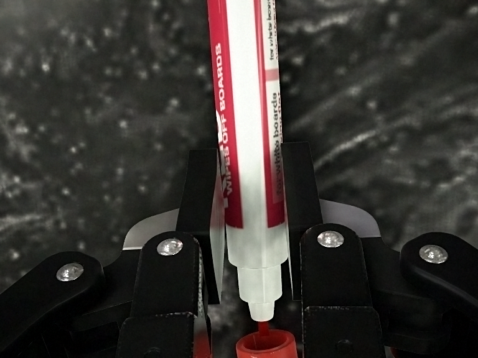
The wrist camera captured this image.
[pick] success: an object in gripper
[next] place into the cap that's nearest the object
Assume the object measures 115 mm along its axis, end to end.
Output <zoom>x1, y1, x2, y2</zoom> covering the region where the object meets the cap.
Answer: <zoom>180, 188, 350, 358</zoom>
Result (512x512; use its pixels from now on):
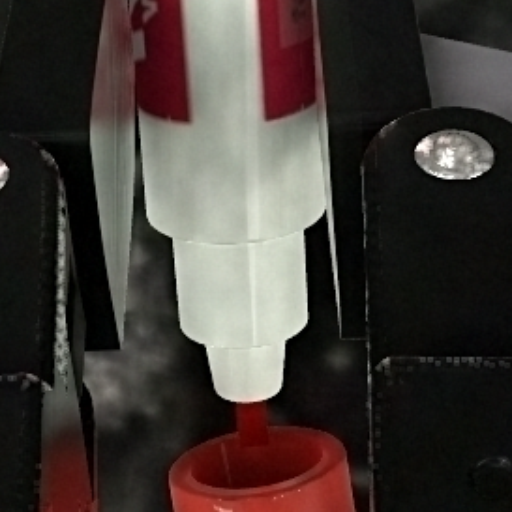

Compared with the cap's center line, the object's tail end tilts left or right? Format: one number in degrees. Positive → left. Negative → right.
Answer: -5

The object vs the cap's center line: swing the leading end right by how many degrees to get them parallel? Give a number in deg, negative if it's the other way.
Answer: 5

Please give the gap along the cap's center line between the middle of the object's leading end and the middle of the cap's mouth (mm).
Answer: 1.5

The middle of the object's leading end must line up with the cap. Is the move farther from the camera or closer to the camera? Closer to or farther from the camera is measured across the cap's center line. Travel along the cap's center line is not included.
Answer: Closer

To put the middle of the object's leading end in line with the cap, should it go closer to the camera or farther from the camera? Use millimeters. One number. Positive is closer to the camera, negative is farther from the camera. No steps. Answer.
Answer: 1.6

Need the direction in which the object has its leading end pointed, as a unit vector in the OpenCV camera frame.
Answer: [0.07, 0.97, 0.22]

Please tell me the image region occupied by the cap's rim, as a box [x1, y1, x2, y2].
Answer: [190, 433, 322, 489]

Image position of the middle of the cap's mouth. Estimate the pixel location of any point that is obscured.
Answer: (256, 460)

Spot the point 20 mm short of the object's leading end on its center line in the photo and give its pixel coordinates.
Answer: (239, 245)

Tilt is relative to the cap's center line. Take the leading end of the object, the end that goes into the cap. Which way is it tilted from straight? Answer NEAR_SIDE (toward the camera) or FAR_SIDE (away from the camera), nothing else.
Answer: FAR_SIDE

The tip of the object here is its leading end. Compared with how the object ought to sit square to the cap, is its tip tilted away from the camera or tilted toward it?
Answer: Away from the camera

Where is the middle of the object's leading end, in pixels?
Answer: (252, 439)

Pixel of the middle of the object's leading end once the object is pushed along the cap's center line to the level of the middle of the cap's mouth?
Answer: (255, 454)
